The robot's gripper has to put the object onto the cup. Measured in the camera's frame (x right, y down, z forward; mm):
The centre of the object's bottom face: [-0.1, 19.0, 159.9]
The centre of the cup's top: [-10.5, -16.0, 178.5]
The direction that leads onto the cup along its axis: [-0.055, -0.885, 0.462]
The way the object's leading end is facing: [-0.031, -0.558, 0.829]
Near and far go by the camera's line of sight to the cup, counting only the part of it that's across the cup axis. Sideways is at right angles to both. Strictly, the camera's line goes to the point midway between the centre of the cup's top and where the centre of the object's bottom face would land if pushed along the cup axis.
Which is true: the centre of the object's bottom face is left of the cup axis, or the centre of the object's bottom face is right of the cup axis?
right
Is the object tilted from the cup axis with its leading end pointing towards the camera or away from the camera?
away
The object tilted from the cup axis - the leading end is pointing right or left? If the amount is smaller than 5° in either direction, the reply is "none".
none
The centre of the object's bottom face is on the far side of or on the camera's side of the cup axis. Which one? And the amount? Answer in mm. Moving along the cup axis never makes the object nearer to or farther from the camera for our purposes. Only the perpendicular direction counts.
camera's side, 0.3 mm
